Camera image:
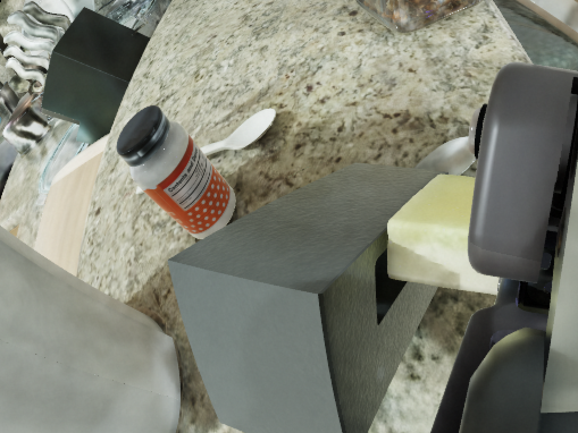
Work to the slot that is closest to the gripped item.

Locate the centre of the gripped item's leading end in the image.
(413, 217)

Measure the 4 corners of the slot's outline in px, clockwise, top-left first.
(431, 201), (428, 250), (377, 327), (374, 261)

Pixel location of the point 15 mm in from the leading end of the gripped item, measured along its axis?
(448, 221)

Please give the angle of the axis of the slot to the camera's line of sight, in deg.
74°

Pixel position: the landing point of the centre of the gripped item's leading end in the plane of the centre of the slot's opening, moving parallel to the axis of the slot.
(411, 217)

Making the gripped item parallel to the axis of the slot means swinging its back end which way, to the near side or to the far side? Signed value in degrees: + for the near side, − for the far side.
0
